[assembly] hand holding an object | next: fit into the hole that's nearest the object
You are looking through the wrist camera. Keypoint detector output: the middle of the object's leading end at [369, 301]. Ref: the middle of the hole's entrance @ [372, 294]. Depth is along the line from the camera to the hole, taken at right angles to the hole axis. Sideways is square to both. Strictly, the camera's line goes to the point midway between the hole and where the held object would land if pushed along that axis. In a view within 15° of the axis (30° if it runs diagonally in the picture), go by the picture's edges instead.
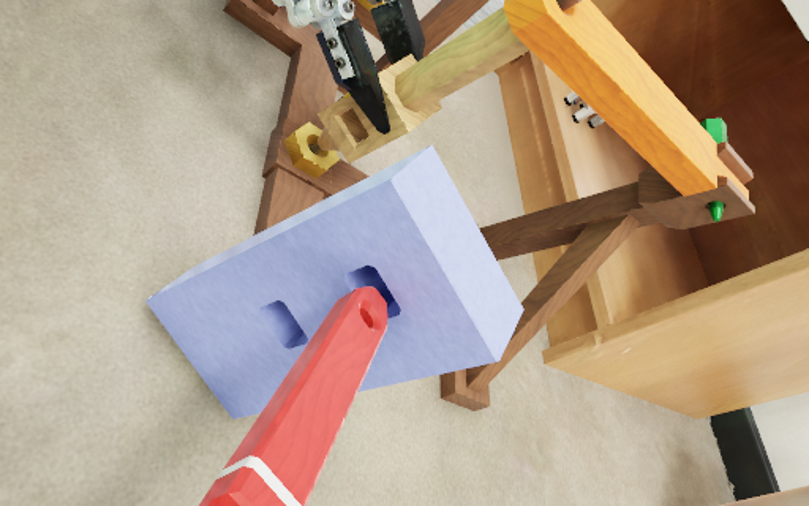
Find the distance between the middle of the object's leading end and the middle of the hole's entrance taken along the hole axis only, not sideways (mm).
1.7

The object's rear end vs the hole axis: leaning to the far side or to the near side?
near side

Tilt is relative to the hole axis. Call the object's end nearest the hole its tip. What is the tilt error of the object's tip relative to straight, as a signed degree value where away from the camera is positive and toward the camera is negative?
+14°

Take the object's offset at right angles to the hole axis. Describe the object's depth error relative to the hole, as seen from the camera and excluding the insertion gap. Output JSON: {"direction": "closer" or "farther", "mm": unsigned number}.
{"direction": "farther", "mm": 1.9}

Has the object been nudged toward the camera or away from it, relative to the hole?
Away from it

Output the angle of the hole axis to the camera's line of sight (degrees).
44

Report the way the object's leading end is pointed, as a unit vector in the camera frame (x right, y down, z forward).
[0.20, -0.37, 0.91]

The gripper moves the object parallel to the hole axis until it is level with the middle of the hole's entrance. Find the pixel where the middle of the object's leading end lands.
[371, 298]

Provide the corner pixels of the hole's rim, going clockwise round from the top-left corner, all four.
[341, 275], [372, 263], [403, 313], [371, 323]

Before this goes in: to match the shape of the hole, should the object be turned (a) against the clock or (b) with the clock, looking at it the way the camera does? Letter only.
b

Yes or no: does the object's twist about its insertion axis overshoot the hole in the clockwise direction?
No

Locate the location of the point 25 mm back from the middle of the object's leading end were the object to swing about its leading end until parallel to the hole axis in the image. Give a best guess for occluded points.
[334, 341]

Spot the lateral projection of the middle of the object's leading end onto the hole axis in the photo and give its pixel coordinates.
[369, 296]

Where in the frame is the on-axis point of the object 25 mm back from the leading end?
[350, 335]

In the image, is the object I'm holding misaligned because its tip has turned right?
No

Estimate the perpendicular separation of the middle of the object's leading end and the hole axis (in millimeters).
2.1
